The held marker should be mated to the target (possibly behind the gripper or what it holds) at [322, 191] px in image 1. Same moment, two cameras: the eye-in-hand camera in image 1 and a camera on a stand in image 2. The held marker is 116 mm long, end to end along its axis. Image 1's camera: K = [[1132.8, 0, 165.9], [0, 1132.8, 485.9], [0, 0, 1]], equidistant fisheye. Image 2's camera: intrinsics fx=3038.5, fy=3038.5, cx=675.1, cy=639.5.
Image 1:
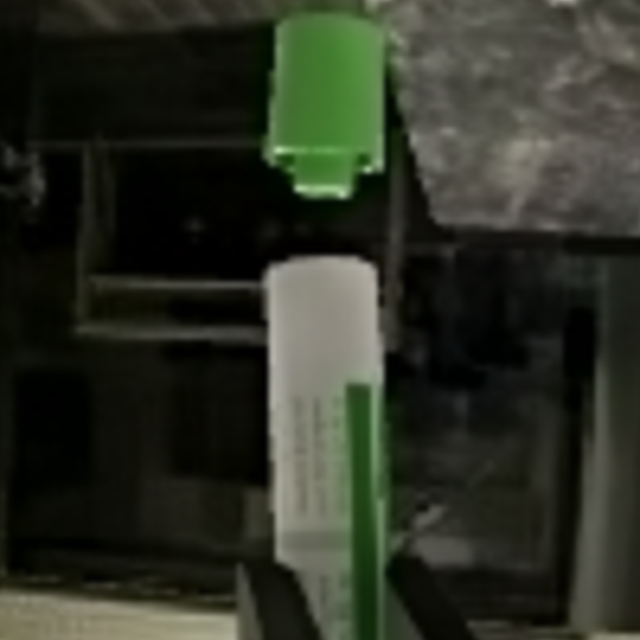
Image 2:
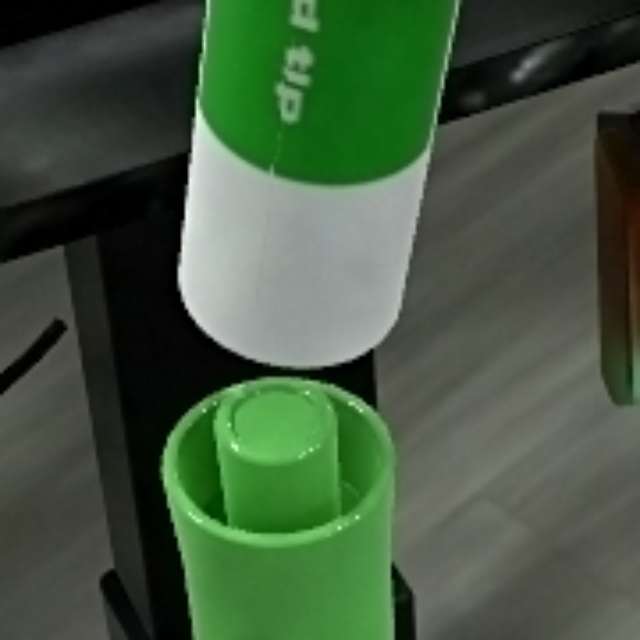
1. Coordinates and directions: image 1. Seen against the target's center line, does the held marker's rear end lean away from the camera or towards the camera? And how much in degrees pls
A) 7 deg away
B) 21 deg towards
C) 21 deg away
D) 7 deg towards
D
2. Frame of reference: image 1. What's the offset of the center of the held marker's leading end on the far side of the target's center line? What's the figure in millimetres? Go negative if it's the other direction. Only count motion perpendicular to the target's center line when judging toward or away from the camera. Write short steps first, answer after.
Image 1: leading end at x=320, y=269, target at x=322, y=191
Image 2: leading end at x=289, y=293, target at x=275, y=416
Let g be the gap along the axis, d the offset away from image 1's camera, and s the offset to the right in image 1
s ≈ 0.3 mm
In image 1 it looks 11.9 mm out along the axis: 0.98 g + 0.19 d = 11.9
In image 2 it looks 1.8 mm across the axis (right is positive): -0.85 d + 0.52 s = 1.8
Solving: g = 12.5 mm, d = -1.9 mm
=> -1.9
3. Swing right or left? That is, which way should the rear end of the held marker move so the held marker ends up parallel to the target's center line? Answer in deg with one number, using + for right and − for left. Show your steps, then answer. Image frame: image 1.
Leading end at x=320, y=269
50 mm back along its center line: x=334, y=597
If it were straight, that would be at x=300, y=592
The difference has a component of 33.8 px right
At about 6.55 px/mm, that's 33.8 / 6.55 = 5.2 mm
Its rear end leans asin(5.2 / 50) = 6° that way, so its leading end points left
=> -6
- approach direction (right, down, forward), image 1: [0.06, -1.00, -0.07]
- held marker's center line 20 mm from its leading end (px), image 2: x=319, y=94
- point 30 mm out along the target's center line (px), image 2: x=251, y=125
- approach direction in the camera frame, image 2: [-0.05, 0.64, 0.77]
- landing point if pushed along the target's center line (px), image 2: x=297, y=407
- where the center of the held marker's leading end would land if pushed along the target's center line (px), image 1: x=324, y=189
